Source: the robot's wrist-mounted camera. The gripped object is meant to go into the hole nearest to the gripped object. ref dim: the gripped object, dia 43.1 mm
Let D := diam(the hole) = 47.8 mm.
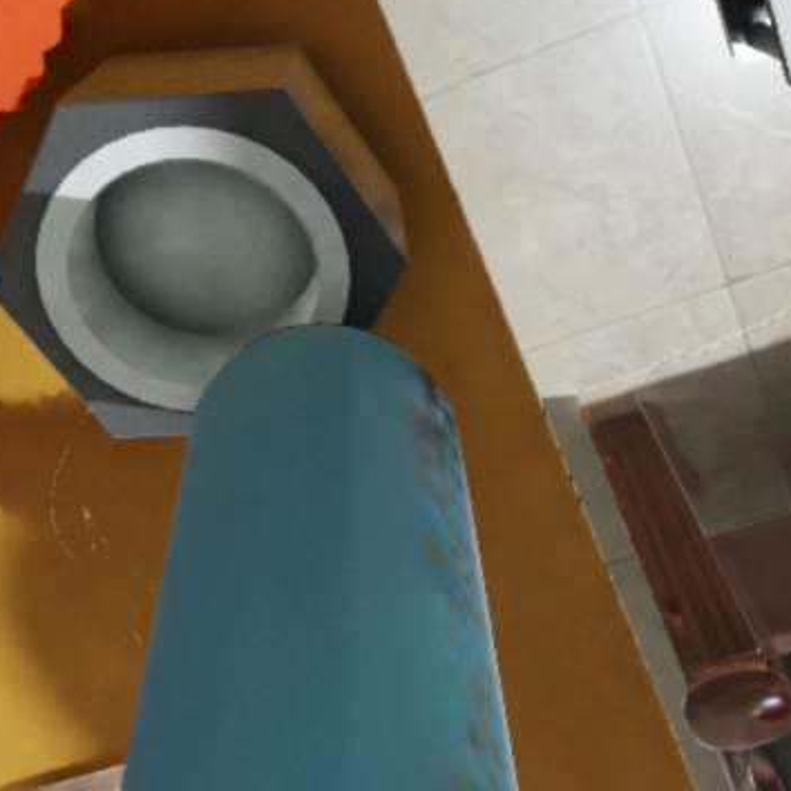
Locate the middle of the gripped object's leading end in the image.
x=323, y=415
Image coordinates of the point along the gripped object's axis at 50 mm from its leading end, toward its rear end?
x=318, y=716
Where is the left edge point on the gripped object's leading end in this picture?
x=209, y=396
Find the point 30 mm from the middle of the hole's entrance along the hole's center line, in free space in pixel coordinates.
x=159, y=364
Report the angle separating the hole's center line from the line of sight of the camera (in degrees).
29 degrees
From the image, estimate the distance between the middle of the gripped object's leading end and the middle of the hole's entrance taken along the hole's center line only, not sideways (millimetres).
23.2 mm
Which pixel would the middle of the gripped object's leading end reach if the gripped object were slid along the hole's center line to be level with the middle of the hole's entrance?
x=326, y=342
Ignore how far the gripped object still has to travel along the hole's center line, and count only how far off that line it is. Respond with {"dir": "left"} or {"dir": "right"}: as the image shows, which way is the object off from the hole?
{"dir": "right"}
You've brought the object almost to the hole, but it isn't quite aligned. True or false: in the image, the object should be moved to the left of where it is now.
True
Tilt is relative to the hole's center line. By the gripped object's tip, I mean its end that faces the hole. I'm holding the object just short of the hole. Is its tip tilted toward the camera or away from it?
Toward the camera.
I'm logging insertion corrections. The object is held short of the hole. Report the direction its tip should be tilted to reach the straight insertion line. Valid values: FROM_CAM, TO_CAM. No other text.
FROM_CAM
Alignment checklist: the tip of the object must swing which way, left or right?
right
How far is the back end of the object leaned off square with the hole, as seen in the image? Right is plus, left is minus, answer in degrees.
2°
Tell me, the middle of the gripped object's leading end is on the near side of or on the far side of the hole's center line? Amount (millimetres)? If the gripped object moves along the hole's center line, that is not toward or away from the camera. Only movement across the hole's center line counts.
far side, 8.4 mm
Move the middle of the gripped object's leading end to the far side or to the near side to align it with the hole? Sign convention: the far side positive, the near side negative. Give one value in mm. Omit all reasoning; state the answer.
-8.4
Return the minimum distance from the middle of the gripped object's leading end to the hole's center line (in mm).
28.9 mm
